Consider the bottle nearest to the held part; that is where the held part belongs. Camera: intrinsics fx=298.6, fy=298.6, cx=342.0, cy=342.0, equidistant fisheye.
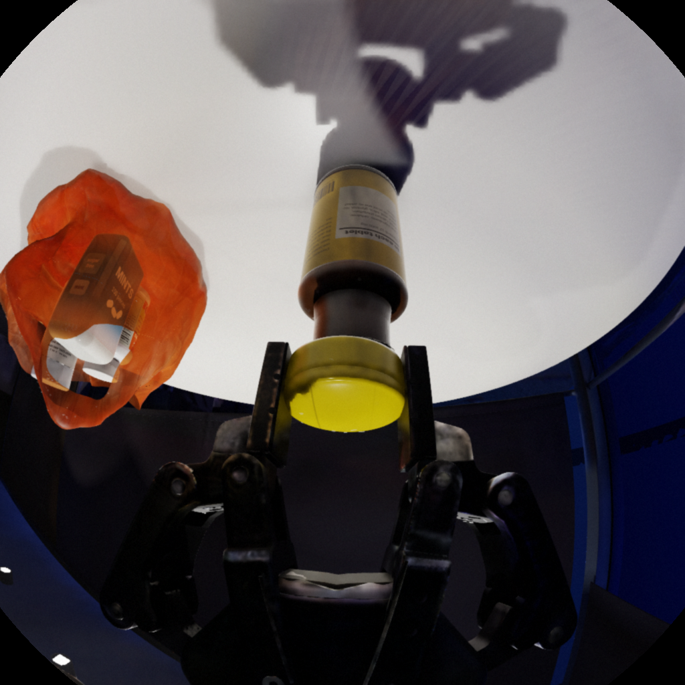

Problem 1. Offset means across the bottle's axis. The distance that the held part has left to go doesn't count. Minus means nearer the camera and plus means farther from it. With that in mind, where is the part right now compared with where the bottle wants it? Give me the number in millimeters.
-16.1 mm
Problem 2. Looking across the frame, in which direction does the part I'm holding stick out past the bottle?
To the left.
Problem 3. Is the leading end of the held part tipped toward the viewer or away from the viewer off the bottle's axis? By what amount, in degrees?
away, 13°
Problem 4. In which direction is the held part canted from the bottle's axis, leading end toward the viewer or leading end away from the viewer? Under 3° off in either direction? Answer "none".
away
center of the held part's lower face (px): [345, 372]
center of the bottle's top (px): [351, 356]
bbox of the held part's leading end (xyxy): [288, 335, 403, 399]
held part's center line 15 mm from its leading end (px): [343, 411]
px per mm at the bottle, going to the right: 2.4
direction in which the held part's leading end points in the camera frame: [0.04, -0.78, 0.62]
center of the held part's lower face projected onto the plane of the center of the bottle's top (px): [346, 339]
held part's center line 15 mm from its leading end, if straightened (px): [343, 415]
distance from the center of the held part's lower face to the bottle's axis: 16.2 mm
